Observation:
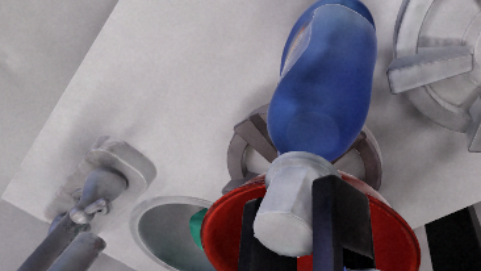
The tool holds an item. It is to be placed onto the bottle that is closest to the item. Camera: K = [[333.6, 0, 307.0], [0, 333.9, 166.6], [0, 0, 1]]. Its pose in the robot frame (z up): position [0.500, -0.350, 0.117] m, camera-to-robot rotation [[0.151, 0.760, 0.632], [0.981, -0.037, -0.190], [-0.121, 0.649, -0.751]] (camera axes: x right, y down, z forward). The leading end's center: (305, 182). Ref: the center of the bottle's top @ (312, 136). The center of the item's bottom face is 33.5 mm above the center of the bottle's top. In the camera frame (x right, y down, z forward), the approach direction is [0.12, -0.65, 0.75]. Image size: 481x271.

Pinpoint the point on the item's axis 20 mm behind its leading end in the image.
(288, 226)
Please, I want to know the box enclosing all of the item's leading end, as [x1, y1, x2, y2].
[268, 150, 344, 210]
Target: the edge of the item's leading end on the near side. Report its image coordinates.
(311, 151)
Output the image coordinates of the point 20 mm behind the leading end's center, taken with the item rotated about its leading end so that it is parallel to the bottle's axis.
(296, 229)
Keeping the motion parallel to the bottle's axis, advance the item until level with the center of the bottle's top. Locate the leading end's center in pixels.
(315, 126)
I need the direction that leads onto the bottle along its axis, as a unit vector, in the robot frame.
[0.00, 0.00, -1.00]
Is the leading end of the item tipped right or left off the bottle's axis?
Right
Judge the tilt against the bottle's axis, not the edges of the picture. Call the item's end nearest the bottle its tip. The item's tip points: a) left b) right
b
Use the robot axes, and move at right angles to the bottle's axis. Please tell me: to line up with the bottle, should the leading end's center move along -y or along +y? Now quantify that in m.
-y, 0.002 m
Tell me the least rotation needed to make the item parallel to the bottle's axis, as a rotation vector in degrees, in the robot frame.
[-7, 3, 0]
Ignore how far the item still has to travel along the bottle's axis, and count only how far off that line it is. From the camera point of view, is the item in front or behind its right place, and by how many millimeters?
In front, 5 mm
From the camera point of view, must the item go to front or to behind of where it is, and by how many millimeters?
To behind, 5 mm
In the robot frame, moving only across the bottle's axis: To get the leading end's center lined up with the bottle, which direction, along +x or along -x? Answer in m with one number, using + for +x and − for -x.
0.005
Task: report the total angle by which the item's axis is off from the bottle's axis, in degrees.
7.8°
